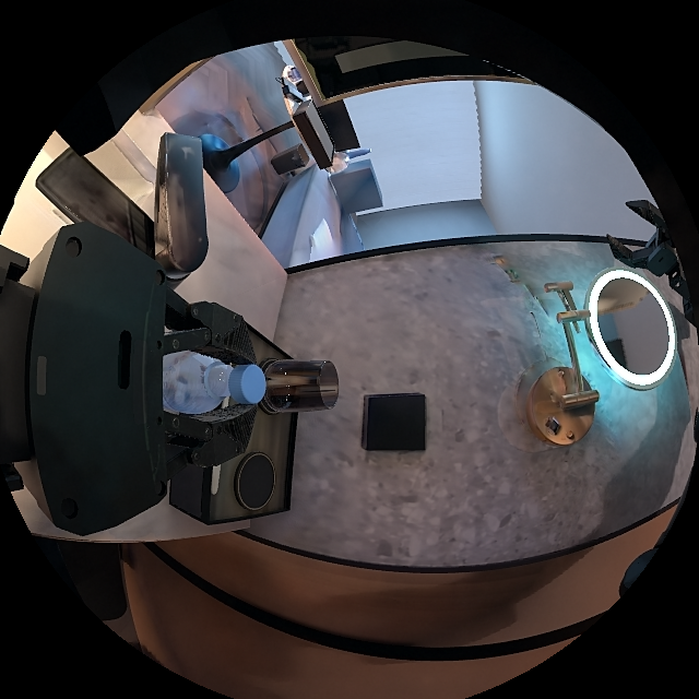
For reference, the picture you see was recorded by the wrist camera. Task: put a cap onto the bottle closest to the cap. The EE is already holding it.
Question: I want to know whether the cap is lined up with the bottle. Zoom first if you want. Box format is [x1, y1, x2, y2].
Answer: [190, 330, 300, 440]
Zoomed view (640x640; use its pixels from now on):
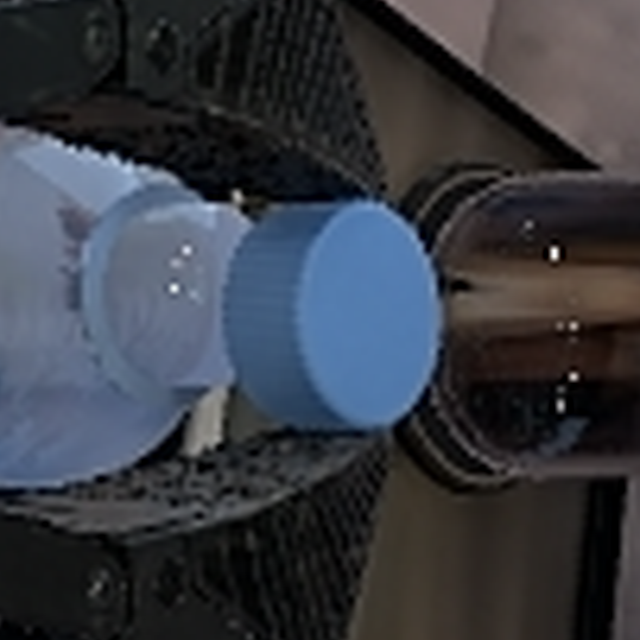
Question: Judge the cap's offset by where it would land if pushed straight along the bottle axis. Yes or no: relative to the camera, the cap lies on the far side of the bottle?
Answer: Yes
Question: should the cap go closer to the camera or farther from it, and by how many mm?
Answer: closer to the camera, 5 mm
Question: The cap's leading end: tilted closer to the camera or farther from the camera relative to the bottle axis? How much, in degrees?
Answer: 0°
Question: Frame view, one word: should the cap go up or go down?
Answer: up
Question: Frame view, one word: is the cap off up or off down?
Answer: down
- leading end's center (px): (299, 316)
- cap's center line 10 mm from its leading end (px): (353, 315)
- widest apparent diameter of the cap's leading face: 223 px
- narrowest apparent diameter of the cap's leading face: 147 px
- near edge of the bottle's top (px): (148, 294)
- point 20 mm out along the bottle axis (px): (319, 291)
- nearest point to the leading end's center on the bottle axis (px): (272, 293)
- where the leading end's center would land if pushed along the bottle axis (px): (242, 317)
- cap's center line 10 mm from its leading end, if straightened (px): (353, 315)
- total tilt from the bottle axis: 0°
